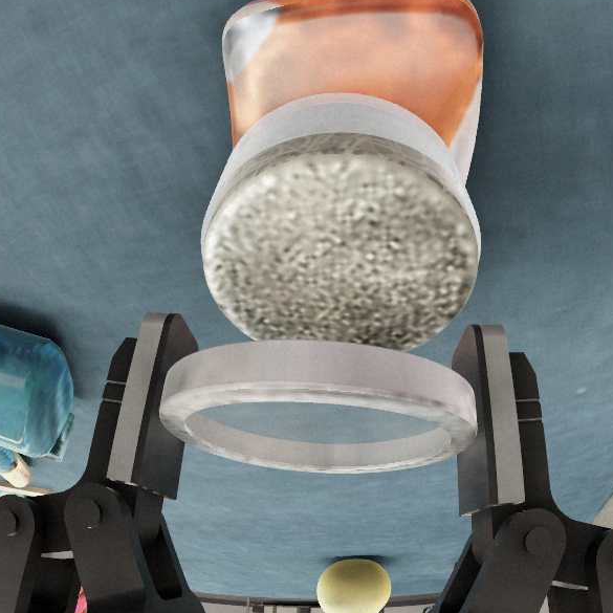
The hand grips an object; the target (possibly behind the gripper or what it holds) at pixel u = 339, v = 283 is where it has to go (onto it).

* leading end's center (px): (319, 407)
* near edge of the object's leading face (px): (318, 339)
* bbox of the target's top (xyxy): [201, 158, 477, 367]
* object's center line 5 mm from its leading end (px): (317, 431)
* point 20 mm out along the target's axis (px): (337, 364)
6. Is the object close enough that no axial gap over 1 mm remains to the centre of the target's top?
no
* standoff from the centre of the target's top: 1.72 cm
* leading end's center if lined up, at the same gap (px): (337, 351)
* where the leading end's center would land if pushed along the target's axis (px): (322, 343)
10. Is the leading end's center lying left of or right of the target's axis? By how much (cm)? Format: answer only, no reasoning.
0.31 cm left
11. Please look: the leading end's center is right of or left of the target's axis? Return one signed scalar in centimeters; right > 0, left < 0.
-0.31
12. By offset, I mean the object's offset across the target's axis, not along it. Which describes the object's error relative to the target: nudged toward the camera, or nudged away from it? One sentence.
It's nudged away from the camera.
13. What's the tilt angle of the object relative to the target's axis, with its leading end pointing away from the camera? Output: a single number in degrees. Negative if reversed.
-13
